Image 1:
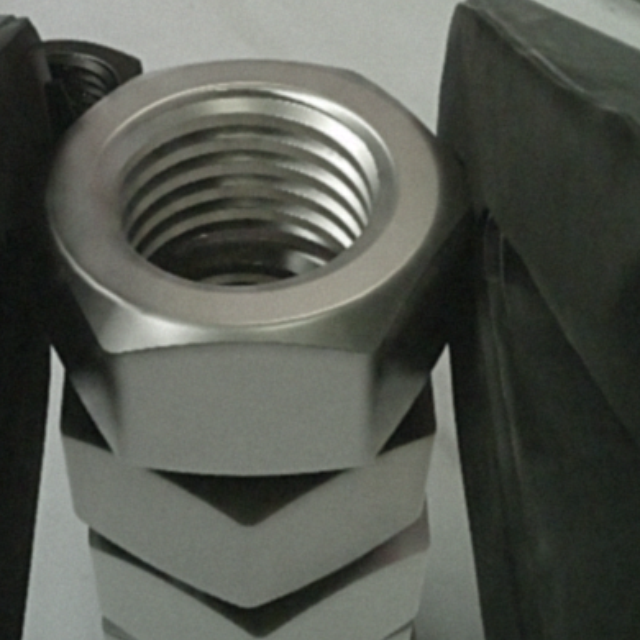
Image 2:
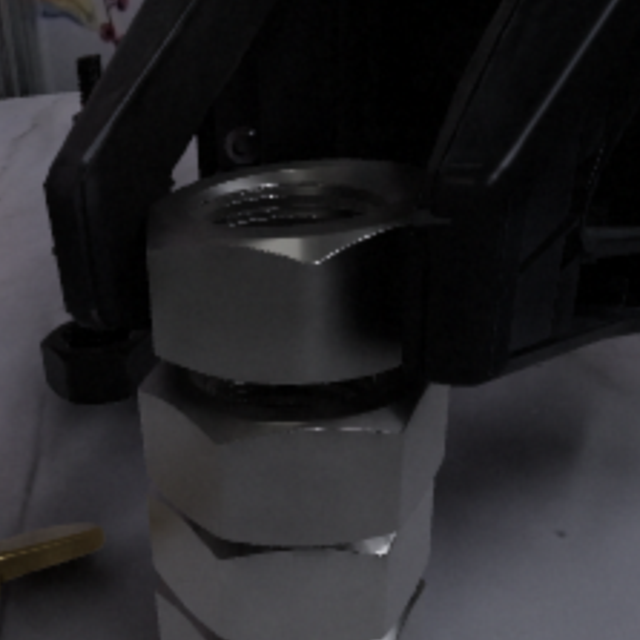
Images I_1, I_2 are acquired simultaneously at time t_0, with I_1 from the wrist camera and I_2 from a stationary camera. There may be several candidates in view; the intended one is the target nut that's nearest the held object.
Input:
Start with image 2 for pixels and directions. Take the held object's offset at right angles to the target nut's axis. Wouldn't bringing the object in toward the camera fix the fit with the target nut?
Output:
Yes
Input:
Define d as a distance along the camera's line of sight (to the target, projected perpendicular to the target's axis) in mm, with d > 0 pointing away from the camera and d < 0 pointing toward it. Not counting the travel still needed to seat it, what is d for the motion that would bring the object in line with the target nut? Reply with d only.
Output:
-1.6
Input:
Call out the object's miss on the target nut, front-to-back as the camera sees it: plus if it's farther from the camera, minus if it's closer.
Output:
+1.6 mm
